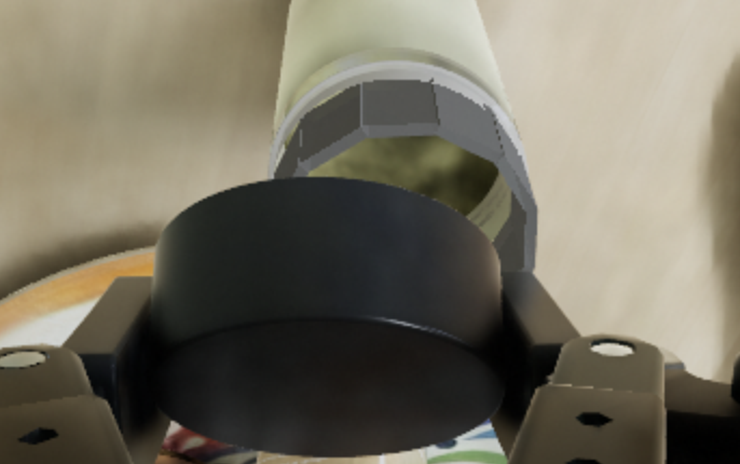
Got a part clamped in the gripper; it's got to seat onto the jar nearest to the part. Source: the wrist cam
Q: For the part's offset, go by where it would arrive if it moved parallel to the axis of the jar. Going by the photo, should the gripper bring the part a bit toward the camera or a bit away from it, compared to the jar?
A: A bit away from the camera, 5.1 mm.
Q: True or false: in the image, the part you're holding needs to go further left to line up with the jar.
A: False
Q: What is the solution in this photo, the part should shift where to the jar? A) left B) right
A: B
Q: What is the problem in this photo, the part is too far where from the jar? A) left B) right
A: A
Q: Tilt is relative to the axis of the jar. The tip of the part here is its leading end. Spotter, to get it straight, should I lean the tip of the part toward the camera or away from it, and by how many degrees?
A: Away from the camera, 27°
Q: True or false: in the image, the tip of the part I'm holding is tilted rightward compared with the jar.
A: True
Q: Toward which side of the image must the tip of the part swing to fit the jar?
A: Left
